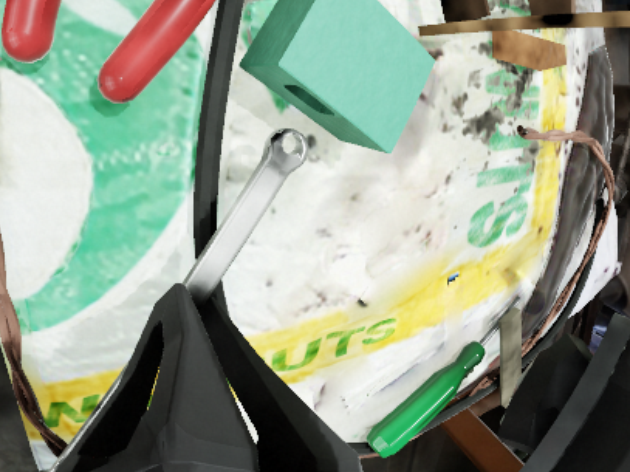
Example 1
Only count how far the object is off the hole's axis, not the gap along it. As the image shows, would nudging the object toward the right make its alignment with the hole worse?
Yes

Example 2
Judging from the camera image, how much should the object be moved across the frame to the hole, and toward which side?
2 mm toward the left

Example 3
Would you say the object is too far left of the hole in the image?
No

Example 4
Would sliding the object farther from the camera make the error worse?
No

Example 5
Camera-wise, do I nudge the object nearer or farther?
farther
